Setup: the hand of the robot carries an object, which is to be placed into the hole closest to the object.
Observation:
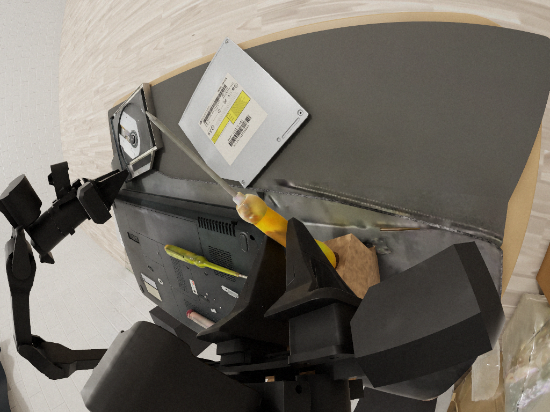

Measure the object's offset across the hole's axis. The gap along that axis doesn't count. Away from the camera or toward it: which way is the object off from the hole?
toward
